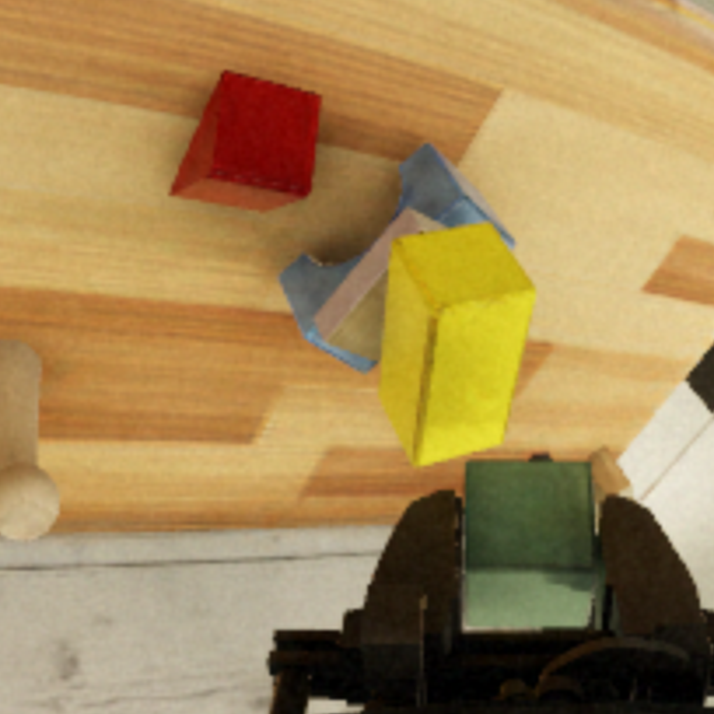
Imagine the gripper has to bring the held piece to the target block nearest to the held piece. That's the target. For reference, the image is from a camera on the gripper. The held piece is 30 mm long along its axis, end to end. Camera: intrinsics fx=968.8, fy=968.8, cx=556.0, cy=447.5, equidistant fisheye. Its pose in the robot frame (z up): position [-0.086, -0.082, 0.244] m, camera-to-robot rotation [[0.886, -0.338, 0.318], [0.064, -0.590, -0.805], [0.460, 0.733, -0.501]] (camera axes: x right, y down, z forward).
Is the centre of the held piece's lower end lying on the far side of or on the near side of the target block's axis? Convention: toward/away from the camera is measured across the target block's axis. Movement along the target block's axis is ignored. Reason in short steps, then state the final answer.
Leading end at (526, 492), target block at (473, 386)
Gap along the axis ≈ 33.1 mm
Pushed straight on, it lands at (469, 396)
Its miss has a component of 6.1 px to the far side
Scale that way ≈ 2.24 px/mm
Offset = 6.1 / 2.24 = 2.7 mm
Answer: Far side

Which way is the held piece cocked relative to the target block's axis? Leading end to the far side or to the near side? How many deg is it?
Far side, 9°

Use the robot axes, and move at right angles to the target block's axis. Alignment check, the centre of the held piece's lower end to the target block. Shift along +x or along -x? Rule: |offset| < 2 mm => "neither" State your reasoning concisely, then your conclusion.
Move right ≈ 2.1 mm, along [0.95, 0.32, 0.00]
Move to the far side ≈ -2.7 mm, along [0.32, -0.95, 0.00]
x: 2.1 × 0.95 + -2.7 × 0.32 = 1.1 mm
Answer: neither

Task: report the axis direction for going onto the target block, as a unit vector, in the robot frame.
[0.00, 0.00, -1.00]

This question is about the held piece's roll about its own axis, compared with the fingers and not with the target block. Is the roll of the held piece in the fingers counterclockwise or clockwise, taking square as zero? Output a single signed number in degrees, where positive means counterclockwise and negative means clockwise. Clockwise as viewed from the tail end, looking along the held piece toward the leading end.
-1

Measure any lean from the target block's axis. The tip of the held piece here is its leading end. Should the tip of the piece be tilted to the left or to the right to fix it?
The tip should be tilted to the left.

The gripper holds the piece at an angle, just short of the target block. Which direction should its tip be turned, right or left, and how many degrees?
Left, 24 degrees

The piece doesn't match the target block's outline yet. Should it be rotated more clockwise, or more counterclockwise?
It should be rotated more clockwise.

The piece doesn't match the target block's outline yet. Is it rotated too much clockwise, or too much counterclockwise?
It's rotated too much counterclockwise.

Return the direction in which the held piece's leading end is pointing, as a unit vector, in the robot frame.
[0.43, -0.01, -0.90]
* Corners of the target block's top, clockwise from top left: (434, 313), (541, 290), (504, 446), (414, 471)
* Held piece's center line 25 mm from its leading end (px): (528, 583)
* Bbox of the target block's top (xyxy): [414, 290, 541, 471]
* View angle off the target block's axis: 54°
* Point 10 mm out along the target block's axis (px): (489, 414)
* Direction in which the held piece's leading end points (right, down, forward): [-0.04, -0.80, 0.60]
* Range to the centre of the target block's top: 25.0 cm
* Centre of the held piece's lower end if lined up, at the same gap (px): (530, 483)
